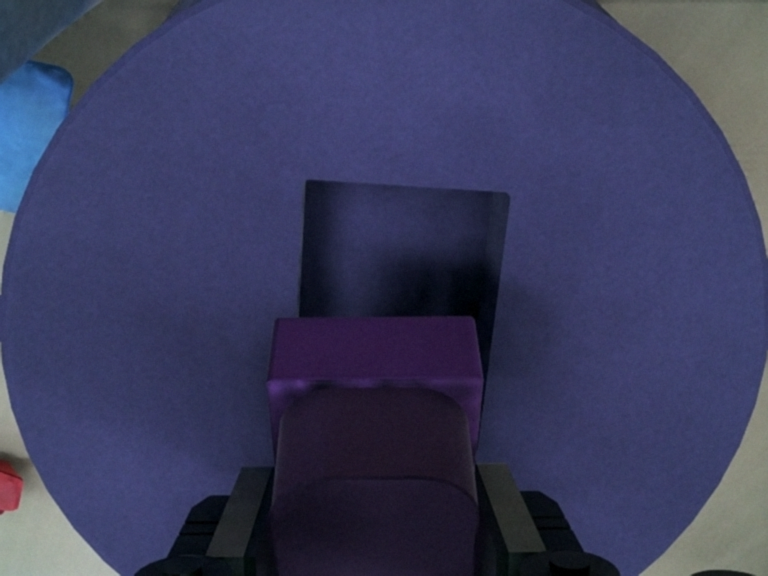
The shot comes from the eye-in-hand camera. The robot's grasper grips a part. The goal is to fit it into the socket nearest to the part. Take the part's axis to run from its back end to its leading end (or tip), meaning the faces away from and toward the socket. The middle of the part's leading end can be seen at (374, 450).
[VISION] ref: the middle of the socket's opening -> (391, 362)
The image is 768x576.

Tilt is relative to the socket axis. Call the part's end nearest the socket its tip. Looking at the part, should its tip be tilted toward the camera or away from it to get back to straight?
away
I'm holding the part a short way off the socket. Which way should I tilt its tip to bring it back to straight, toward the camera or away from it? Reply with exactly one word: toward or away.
away
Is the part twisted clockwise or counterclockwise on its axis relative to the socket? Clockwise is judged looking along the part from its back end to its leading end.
Counterclockwise
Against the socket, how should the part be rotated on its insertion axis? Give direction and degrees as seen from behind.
Clockwise 5°
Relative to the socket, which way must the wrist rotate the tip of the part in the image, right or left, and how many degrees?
Left, 3 degrees
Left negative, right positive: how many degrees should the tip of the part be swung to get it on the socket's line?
-3°
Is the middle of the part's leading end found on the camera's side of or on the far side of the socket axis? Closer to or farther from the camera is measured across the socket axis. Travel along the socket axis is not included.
Far side
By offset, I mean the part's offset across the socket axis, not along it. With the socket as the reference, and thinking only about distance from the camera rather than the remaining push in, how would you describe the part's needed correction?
Closer to the camera
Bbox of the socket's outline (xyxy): [285, 178, 511, 522]
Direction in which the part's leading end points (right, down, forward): [-0.01, -0.61, 0.79]
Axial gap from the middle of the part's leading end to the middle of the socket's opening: 12 mm
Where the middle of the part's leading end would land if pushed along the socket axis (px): (372, 419)
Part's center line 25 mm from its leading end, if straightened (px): (379, 533)
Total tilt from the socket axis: 18°
